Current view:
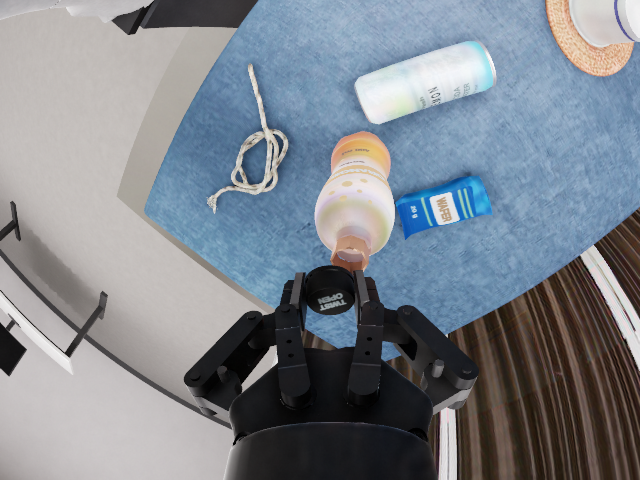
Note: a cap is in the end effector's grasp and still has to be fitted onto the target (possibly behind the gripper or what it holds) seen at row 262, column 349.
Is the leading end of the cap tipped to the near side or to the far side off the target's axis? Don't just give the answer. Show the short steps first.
Leading end at [329, 282]
10 mm back along its center line: [329, 293]
If it were straight, that would be at [327, 292]
The difference has a component of 0.7 px to the far side
At about 1.04 px/mm, that's 0.7 / 1.04 = 0.7 mm
Its tail end leans asin(0.7 / 10) = 4° that way, so its leading end points to the near side
Answer: Near side
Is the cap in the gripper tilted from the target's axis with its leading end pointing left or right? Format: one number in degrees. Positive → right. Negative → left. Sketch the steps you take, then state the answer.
Leading end at [329, 282]
10 mm back along its center line: [329, 293]
If it were straight, that would be at [327, 292]
The difference has a component of 2.9 px right
At about 1.55 px/mm, that's 2.9 / 1.55 = 1.9 mm
Its tail end leans asin(1.9 / 10) = 11° that way, so its leading end points left
Answer: -11
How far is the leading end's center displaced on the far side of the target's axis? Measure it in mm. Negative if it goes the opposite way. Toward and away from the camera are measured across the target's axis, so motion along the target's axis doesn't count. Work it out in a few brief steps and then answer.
Leading end at [329, 282], target at [349, 262]
Gap along the axis ≈ 19.1 mm
Pushed straight on, it lands at [333, 263]
Its miss has a component of 3.9 px to the far side
Scale that way ≈ 1.05 px/mm
Offset = 3.9 / 1.05 = 3.7 mm
Answer: +3.7
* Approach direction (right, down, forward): [0.18, -0.59, 0.79]
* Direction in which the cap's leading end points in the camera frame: [0.00, -0.67, 0.74]
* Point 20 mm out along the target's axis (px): [346, 282]
